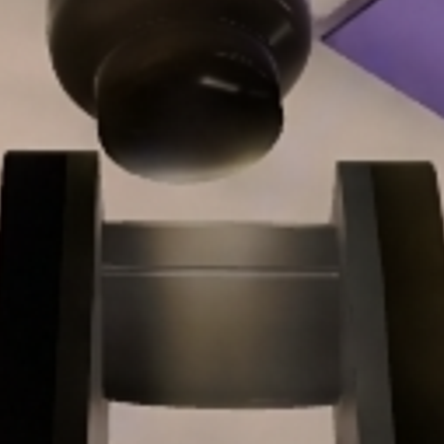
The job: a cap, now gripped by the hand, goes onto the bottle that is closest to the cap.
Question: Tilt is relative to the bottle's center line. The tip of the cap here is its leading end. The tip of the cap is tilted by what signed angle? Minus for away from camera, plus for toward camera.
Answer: +35°
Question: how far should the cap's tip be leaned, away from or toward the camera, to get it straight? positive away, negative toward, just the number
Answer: +35°
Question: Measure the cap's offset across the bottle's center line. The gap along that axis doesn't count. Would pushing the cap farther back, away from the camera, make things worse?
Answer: Yes
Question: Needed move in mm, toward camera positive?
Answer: 1 mm
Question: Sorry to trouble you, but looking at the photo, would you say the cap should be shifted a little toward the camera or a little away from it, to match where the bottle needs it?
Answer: toward
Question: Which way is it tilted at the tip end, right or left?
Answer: right
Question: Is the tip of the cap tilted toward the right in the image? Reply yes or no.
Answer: yes
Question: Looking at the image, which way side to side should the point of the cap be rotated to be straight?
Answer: Left
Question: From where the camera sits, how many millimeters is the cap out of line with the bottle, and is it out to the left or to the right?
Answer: 2 mm, to the right
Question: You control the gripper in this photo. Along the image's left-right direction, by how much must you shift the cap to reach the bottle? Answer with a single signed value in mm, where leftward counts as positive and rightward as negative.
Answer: +2 mm
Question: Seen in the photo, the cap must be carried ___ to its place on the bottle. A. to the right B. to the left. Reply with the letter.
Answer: B
